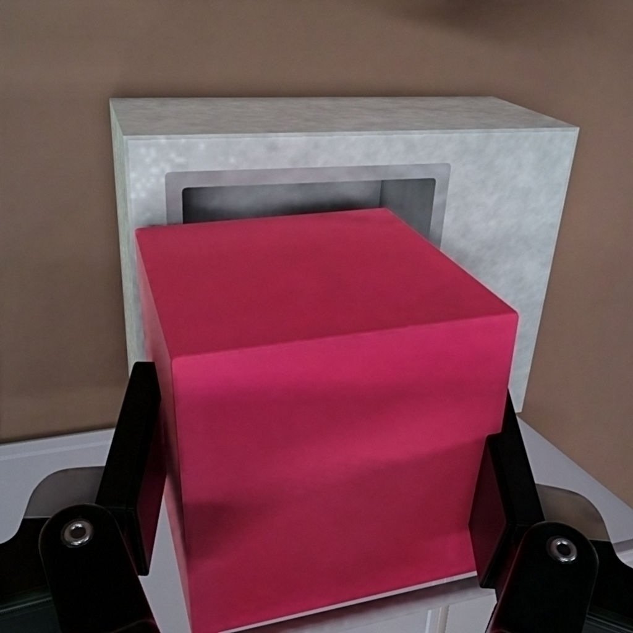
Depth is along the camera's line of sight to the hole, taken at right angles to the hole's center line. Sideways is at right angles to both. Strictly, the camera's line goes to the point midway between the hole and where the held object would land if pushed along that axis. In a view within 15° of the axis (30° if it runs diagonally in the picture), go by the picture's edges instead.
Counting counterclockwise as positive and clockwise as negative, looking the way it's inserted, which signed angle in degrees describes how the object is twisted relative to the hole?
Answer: 2°
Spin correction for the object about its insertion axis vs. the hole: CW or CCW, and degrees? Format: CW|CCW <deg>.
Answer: CW 2
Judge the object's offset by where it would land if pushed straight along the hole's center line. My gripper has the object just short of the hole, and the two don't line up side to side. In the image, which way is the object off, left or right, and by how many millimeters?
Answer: Left, 13 mm
